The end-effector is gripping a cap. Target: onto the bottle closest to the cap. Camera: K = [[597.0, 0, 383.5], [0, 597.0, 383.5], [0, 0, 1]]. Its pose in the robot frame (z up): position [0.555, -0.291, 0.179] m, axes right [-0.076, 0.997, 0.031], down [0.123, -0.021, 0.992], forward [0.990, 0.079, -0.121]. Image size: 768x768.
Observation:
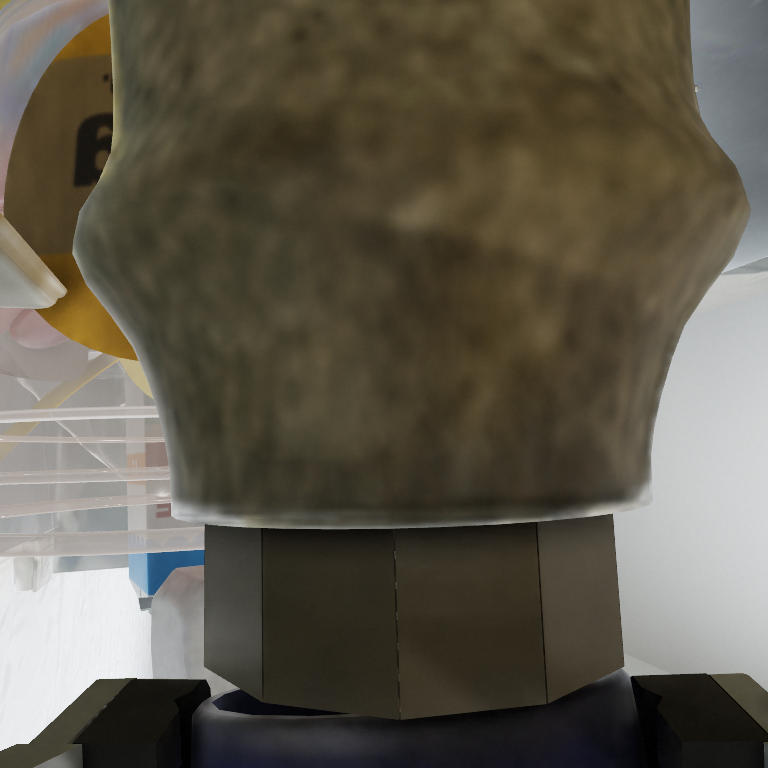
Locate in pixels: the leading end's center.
(409, 678)

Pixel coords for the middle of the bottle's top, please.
(413, 631)

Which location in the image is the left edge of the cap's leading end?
(203, 697)

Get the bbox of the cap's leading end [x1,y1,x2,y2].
[194, 654, 628, 720]

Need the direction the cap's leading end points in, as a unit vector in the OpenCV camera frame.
[-0.08, -0.93, 0.35]

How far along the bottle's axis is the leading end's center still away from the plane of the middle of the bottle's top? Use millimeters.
8.6 mm

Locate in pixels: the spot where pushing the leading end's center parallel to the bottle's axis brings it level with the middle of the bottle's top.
(407, 614)

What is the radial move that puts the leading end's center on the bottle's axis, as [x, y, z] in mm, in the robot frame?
[-8.0, -0.1, 0.0]

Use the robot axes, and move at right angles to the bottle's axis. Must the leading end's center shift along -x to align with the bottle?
Yes

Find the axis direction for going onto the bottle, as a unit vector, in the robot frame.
[0.00, 0.00, -1.00]

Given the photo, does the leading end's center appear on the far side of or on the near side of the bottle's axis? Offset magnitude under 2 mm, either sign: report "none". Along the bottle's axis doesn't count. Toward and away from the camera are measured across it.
Far side

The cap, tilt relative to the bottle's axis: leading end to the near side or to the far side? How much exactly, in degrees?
13° to the far side

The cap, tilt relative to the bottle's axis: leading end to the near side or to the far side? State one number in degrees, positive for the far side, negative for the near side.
13

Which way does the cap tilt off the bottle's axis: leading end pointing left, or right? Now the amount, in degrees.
4° left

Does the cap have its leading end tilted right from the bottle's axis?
No
